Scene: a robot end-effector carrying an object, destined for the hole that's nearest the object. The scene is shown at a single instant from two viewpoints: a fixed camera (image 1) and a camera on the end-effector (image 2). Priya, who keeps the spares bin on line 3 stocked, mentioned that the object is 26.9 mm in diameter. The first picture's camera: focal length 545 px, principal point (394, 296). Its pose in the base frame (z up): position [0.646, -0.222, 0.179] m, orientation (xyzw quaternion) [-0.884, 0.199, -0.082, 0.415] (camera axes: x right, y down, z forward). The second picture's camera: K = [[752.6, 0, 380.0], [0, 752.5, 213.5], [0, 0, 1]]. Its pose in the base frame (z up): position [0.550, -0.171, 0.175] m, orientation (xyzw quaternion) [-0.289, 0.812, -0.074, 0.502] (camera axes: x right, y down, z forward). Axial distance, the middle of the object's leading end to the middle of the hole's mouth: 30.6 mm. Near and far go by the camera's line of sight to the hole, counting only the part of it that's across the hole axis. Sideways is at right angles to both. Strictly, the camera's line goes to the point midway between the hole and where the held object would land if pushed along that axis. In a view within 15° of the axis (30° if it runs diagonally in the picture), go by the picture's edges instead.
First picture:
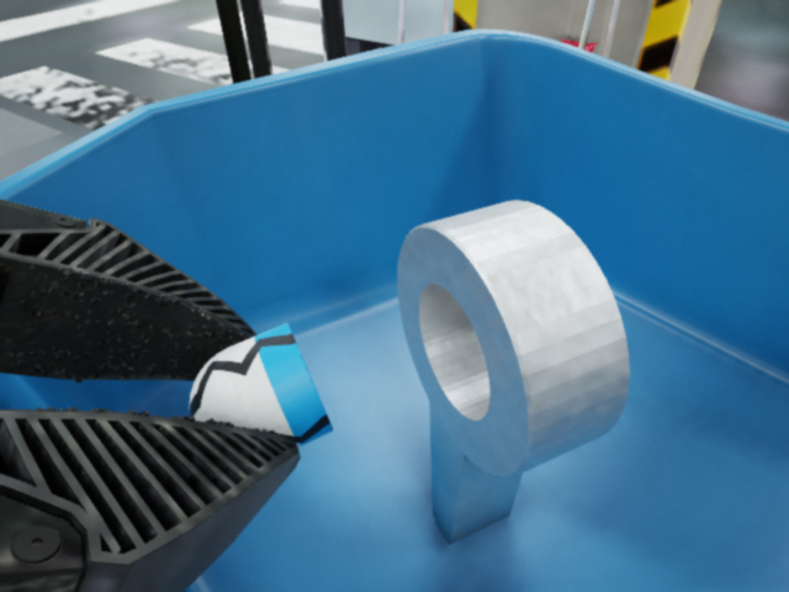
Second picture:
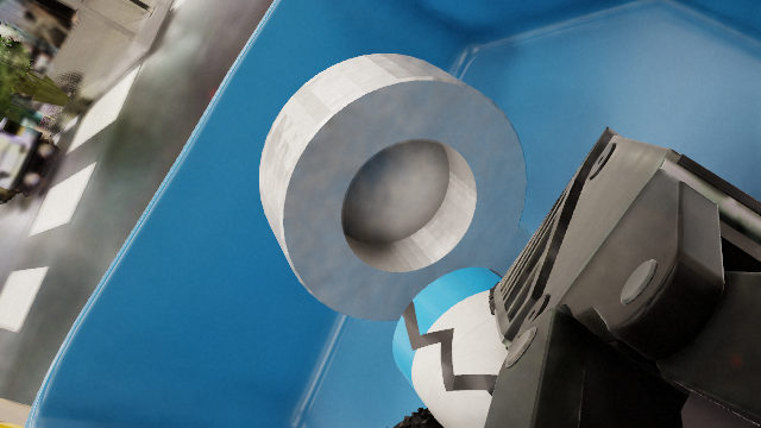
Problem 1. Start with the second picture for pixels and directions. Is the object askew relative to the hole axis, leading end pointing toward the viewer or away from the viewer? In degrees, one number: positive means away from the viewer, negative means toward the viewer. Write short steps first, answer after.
If it were straight, the object would be seen about 41° from end-on
It's seen about 50° from end-on
Its back end leans 50 - 41 = 9° away from the viewer, so its leading end points toward the viewer
Answer: -9
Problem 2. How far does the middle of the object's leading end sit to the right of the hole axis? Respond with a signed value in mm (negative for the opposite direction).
-9.2
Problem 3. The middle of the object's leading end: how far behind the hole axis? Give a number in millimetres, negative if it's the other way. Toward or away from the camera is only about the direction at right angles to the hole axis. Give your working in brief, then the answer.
The second picture: leading end at (453, 325), hole at (410, 208)
The first picture: leading end at (310, 376), hole at (450, 352)
Let g be the gap along the axis, d the offset away from the second picture's camera, and s the offset to the right in the second picture
s ≈ -9.2 mm
In the second picture it looks 22.4 mm out along the axis: 0.53 g + 0.85 d + 0.04 s = 22.4
In the first picture it looks 32.3 mm out along the axis: 0.93 g + 0.35 d - 0.13 s = 32.3
Solving: g = 30.5 mm, d = 7.8 mm
Answer: 7.8
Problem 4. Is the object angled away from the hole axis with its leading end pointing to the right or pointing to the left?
Left
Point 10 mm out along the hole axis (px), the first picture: (411, 366)
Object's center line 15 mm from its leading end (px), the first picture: (248, 403)
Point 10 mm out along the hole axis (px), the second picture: (427, 226)
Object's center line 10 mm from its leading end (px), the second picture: (481, 356)
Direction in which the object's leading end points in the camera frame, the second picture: [-0.43, -0.47, 0.77]
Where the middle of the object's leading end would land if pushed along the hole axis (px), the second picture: (398, 256)
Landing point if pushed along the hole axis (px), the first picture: (428, 335)
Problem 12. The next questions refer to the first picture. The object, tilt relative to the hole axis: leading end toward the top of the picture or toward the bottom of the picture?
Up
